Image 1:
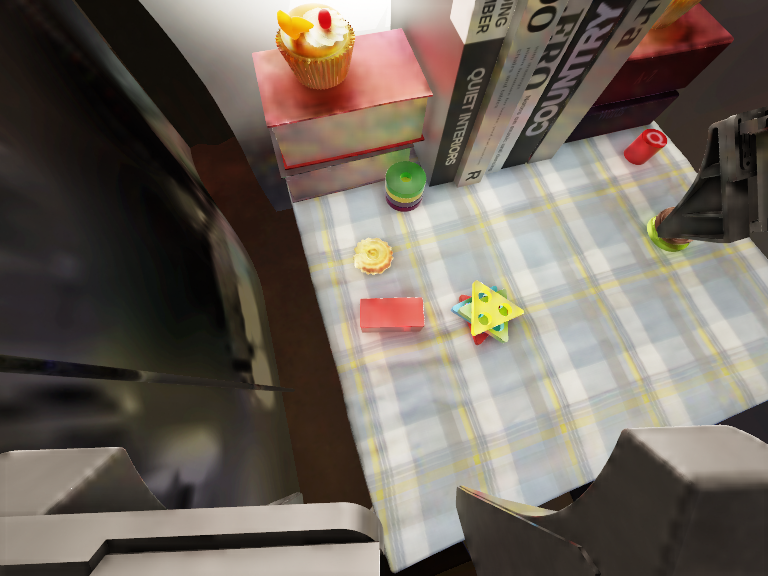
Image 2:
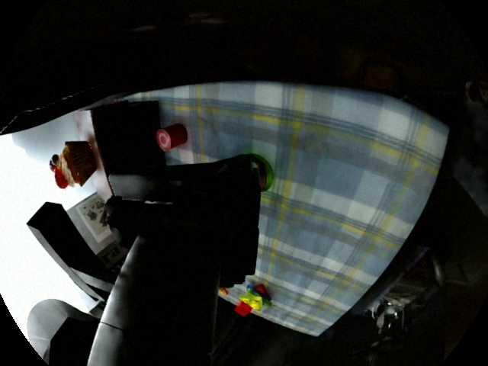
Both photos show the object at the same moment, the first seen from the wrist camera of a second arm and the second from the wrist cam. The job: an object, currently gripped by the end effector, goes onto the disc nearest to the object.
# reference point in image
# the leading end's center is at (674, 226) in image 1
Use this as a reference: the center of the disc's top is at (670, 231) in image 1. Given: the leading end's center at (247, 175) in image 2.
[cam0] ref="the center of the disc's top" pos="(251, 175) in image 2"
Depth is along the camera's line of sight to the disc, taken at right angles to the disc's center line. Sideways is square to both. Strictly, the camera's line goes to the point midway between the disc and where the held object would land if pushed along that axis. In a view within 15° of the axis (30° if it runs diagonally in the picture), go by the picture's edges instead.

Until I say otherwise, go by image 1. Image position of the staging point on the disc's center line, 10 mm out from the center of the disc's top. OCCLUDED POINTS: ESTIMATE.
(679, 226)

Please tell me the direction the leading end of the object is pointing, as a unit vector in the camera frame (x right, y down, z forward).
[-0.04, 0.19, 0.98]

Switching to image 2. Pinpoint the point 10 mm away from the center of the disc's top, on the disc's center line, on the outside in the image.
(246, 179)

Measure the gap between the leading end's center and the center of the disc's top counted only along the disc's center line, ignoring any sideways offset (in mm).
4.5 mm

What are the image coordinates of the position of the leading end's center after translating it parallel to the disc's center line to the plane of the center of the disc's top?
(249, 173)

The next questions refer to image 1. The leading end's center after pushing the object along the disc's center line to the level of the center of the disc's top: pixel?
(670, 228)

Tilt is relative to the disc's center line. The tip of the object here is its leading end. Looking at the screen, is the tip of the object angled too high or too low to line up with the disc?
Too high

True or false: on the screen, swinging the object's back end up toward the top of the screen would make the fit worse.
False

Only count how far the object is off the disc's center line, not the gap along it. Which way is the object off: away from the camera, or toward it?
away

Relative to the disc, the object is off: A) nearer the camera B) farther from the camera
B
